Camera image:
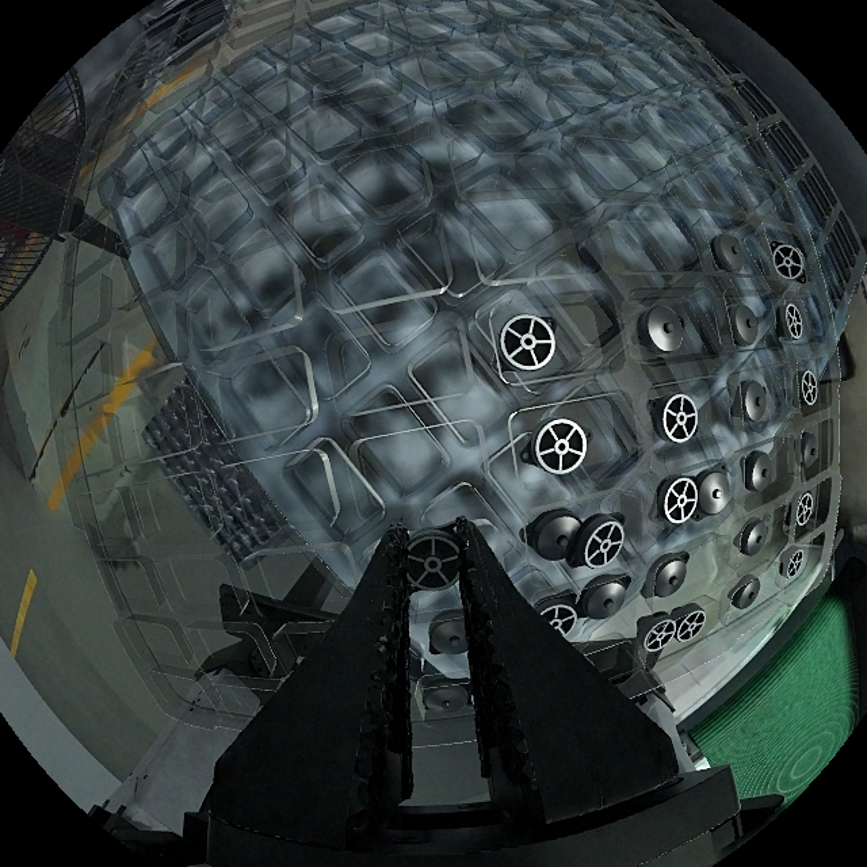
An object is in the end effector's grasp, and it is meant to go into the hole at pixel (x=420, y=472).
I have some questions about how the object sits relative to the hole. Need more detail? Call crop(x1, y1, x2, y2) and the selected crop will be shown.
crop(220, 320, 650, 750)
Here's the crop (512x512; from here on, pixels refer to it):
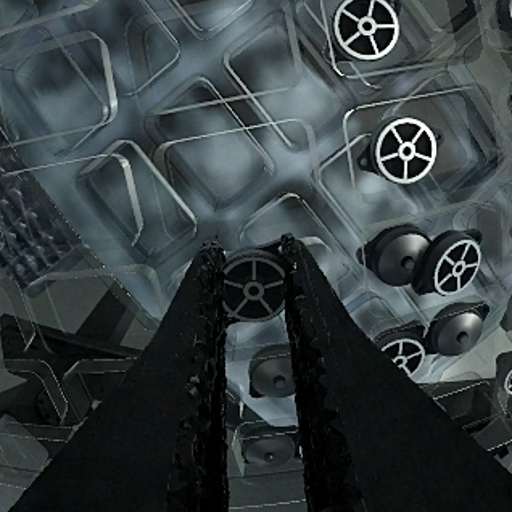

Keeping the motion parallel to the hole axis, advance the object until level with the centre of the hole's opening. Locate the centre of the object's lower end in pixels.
[253, 274]

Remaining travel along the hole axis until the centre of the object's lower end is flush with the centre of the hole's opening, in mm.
Hard to tell when looking along the axis: about 0 to 8 mm. A side view would settle it.

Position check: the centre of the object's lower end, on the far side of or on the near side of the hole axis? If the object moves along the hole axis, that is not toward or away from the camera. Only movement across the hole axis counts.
far side

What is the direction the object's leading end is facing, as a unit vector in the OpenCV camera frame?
[0.00, -0.02, 1.00]

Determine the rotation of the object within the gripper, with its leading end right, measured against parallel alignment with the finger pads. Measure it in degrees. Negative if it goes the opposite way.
1

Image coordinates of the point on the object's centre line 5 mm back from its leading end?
[253, 288]

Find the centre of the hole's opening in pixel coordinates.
[239, 181]

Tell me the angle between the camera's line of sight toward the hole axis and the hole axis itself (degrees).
12

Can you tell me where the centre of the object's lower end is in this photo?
[253, 281]

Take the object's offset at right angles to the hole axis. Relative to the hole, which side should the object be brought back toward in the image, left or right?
Left
